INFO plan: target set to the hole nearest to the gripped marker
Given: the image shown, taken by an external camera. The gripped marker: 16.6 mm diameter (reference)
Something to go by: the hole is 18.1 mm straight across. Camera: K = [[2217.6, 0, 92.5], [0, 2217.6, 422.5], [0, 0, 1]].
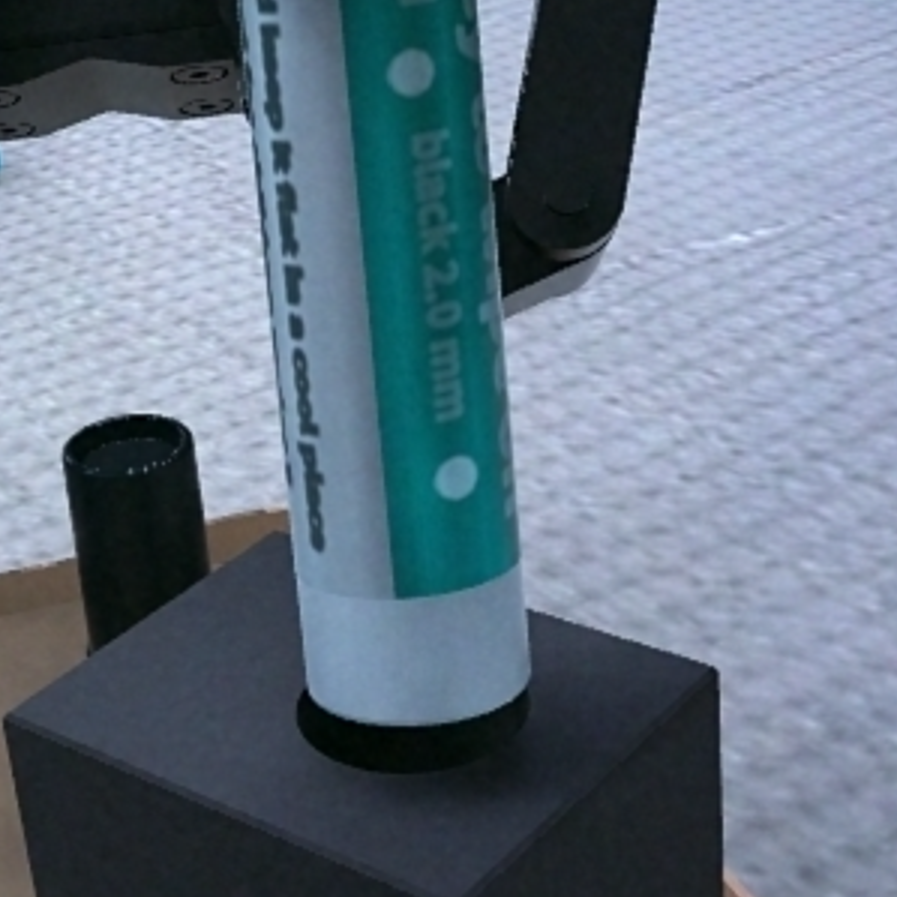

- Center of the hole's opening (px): [411, 705]
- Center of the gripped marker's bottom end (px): [418, 683]
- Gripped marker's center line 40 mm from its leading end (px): [370, 157]
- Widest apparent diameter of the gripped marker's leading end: 223 px
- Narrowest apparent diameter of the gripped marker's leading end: 86 px
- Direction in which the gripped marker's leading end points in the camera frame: [0.12, 0.96, 0.26]
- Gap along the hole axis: 4.9 mm
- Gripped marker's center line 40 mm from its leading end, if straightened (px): [372, 184]
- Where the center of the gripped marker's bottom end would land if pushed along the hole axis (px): [423, 737]
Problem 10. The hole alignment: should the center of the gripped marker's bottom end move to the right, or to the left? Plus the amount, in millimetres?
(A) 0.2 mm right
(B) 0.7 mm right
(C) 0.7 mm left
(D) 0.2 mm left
C
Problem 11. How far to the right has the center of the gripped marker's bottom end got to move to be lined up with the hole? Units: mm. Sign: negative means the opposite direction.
-0.7
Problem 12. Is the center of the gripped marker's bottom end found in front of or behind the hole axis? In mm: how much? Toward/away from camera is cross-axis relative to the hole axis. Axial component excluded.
In front, 4.4 mm
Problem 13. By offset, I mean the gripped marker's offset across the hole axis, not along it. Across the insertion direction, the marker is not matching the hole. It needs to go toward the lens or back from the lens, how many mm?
Back from the lens, 4.4 mm.
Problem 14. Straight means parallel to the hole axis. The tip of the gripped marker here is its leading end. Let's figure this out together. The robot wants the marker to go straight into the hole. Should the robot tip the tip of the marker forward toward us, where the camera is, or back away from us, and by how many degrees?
Back away from us, 10 degrees.
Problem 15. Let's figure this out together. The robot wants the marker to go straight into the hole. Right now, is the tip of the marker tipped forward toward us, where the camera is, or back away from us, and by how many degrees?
Forward toward us, 10 degrees.
